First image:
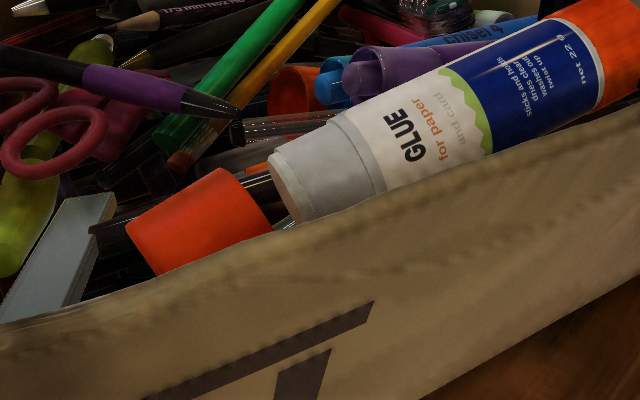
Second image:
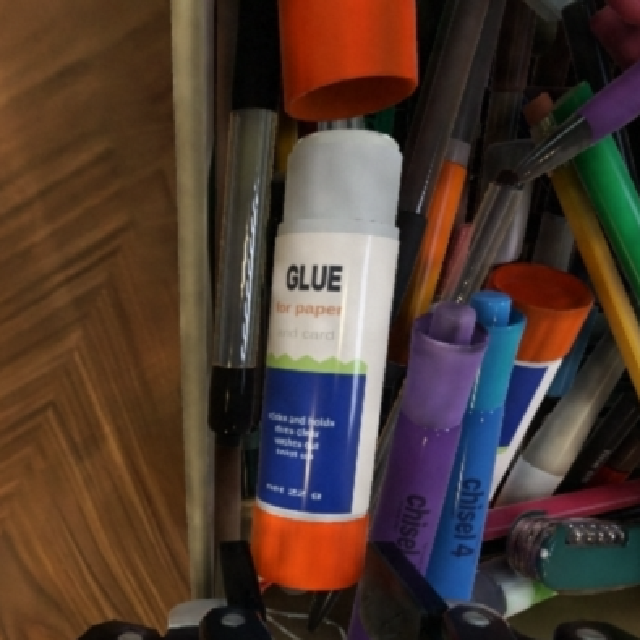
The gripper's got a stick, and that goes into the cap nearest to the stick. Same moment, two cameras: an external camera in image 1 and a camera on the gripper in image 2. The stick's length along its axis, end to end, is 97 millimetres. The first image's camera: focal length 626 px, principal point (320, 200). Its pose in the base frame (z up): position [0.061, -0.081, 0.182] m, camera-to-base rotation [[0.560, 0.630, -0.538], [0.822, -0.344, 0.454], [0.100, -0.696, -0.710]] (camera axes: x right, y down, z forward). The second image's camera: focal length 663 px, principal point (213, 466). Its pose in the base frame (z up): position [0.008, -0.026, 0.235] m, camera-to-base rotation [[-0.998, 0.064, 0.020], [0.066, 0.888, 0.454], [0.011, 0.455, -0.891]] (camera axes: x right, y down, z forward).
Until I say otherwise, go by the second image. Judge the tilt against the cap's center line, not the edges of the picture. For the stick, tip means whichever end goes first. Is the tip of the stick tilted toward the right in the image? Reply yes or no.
yes
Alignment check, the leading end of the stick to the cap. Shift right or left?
right
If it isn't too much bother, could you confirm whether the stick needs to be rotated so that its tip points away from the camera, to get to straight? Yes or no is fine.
No
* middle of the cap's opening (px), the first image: (253, 216)
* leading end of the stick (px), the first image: (286, 200)
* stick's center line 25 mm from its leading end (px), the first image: (378, 152)
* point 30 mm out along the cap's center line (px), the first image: (354, 148)
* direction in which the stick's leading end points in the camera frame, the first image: [-0.87, 0.46, -0.16]
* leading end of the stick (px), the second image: (345, 143)
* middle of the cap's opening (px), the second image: (350, 99)
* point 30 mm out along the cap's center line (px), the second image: (359, 247)
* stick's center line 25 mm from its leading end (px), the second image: (336, 264)
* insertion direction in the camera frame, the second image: [-0.11, -0.98, -0.19]
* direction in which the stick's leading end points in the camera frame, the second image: [0.05, -0.98, -0.17]
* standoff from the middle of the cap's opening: 8.5 mm
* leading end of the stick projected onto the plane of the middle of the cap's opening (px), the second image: (342, 100)
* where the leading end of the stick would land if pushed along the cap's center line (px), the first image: (256, 220)
